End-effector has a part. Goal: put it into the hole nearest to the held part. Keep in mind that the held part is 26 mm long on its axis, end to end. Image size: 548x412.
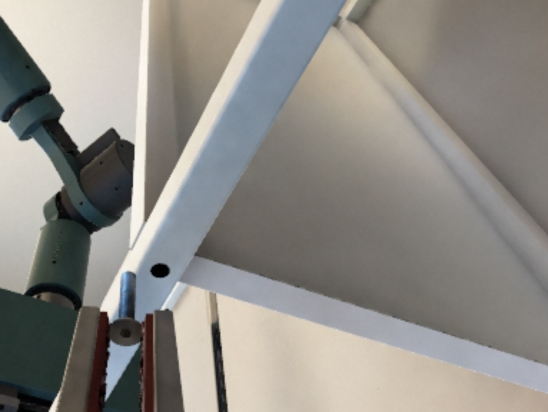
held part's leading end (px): (128,275)
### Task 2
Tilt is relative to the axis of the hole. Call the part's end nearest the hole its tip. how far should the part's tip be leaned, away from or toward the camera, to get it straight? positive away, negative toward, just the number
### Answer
-4.3°
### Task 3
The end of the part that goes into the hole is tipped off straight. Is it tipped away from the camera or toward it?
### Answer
away
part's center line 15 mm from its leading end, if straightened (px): (126,310)
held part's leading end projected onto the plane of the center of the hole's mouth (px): (129,265)
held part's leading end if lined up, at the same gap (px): (160,281)
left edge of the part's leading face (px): (120,275)
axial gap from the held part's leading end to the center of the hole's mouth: 5.1 mm
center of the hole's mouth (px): (160,270)
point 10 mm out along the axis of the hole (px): (160,292)
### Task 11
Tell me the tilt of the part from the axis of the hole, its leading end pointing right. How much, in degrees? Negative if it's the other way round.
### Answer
-0.4
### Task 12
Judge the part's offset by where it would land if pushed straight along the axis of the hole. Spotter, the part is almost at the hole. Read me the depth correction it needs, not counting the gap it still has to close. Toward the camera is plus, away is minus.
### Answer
-2.1 mm
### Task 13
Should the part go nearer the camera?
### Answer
No
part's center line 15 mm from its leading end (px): (127,307)
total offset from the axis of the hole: 10.3 mm
